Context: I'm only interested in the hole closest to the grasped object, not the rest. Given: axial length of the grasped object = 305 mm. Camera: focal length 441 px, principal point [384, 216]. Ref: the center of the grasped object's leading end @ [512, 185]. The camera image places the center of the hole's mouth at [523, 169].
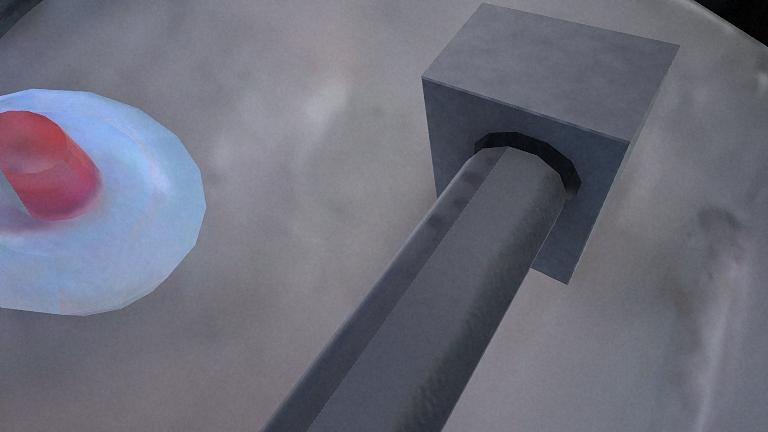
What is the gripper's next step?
Swing the grasped object's back end 11° away from the viewer, pivoting on its leading end. Shift the grasped object 3.7 mm toward the viewer. Then slide it straight in.
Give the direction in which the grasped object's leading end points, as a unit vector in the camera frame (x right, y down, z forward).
[0.54, -0.65, 0.53]
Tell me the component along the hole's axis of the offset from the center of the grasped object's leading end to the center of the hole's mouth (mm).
5.7 mm
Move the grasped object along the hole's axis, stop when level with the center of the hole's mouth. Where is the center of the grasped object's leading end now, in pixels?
[519, 174]
